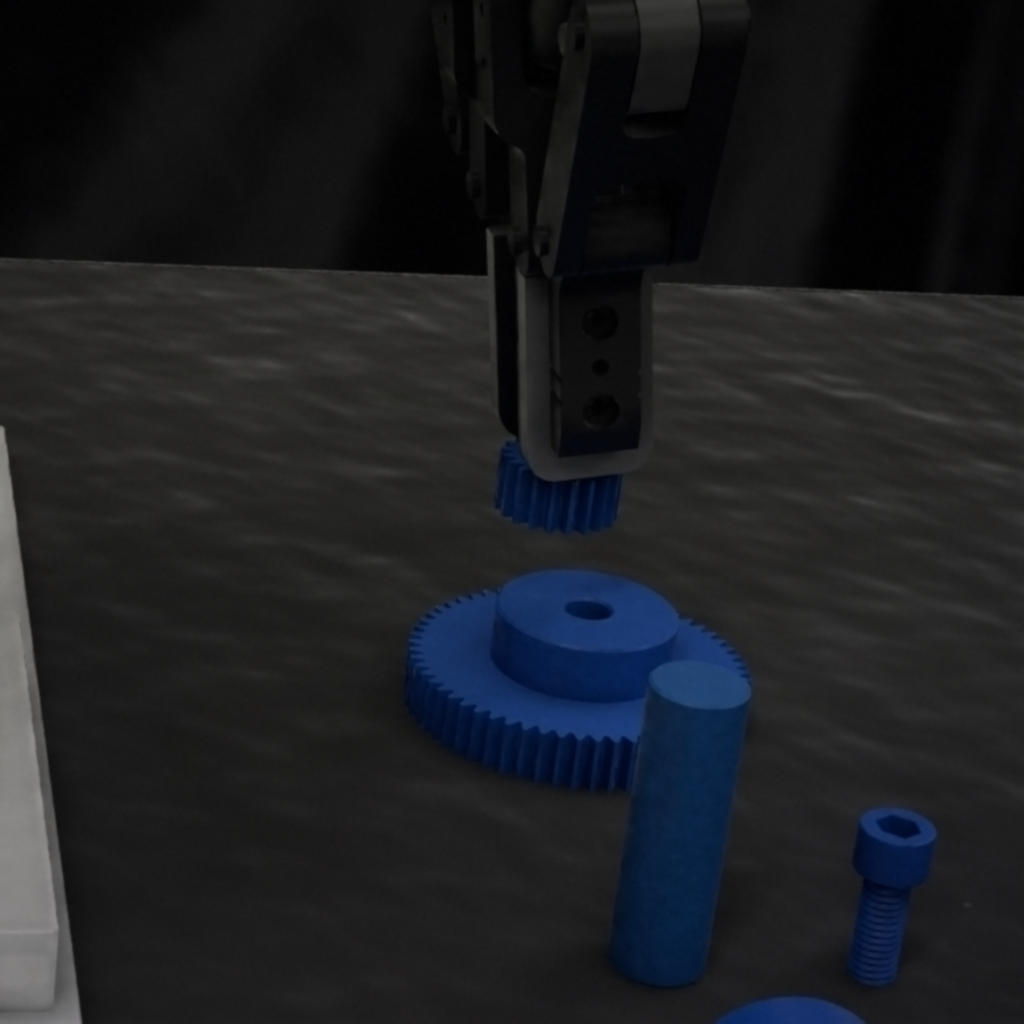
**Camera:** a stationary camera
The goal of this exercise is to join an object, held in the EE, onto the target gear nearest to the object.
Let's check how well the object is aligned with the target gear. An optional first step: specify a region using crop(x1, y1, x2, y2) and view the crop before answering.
crop(360, 350, 790, 780)
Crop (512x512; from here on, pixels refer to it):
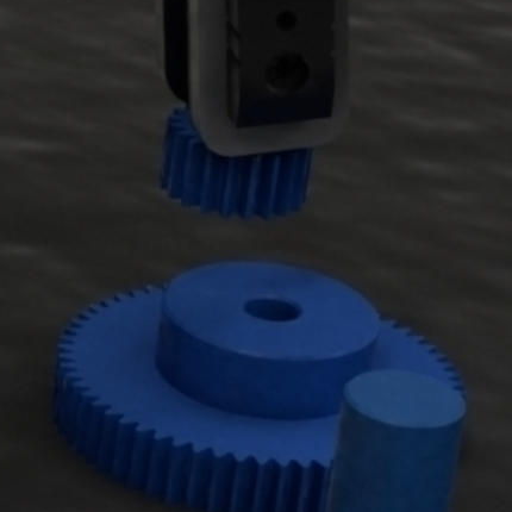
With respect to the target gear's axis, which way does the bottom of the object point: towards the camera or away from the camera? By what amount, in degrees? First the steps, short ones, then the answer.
If it were straight, the object would be seen about 67° from end-on
It's seen about 68° from end-on
Its tail end leans 68 - 67 = 1° away from the camera, so its bottom points towards the camera
So: Towards, 1°
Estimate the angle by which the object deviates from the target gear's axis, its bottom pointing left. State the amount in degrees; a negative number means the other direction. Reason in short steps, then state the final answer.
Bottom at (232, 191)
10 mm back along its center line: (241, 128)
If it were straight, that would be at (240, 129)
The difference has a component of 0.2 px right
At about 6.81 px/mm, that's 0.2 / 6.81 = 0.0 mm
Its tail end leans asin(0.0 / 10) = 0° that way
So: 0
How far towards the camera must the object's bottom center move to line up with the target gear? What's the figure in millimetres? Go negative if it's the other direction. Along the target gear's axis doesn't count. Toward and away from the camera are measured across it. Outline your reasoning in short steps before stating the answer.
Bottom at (232, 191), target gear at (271, 307)
Gap along the axis ≈ 16.9 mm
Pushed straight on, it lands at (218, 294)
Its miss has a component of 6.0 px away from the camera
Scale that way ≈ 2.82 px/mm
Offset = 6.0 / 2.82 = 2.1 mm
So: 2.1
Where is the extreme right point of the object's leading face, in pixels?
(305, 201)
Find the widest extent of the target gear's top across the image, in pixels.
221 px
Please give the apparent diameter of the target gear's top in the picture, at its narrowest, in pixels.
93 px
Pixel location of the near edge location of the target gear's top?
(265, 355)
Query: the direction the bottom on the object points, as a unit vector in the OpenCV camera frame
[-0.12, 0.92, 0.38]
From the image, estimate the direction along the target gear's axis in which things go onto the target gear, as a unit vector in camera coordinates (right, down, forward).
[-0.12, 0.91, 0.40]
